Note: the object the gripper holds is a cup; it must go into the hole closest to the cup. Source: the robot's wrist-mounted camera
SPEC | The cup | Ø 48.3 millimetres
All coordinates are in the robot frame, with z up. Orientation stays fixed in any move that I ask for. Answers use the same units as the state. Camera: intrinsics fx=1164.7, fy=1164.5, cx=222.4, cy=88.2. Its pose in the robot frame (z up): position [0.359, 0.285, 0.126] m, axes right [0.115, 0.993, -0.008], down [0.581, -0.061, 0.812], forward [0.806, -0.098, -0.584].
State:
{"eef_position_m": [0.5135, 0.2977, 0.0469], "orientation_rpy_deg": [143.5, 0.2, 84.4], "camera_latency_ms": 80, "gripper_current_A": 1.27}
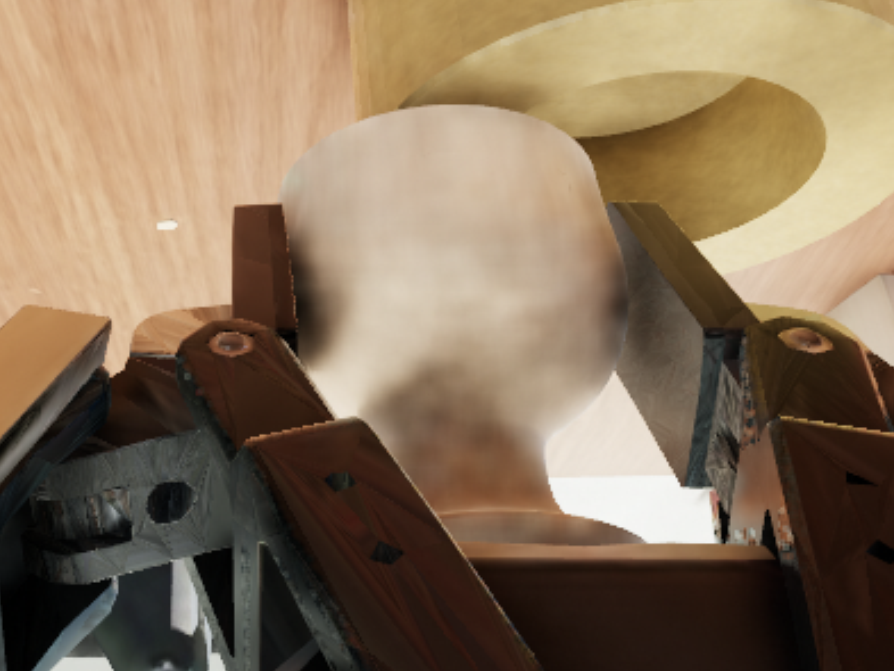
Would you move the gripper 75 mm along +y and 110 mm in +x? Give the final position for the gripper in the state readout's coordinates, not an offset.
[0.6235, 0.3727, 0.0469]

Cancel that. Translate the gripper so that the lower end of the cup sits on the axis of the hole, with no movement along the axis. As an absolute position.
[0.5137, 0.3276, 0.0469]
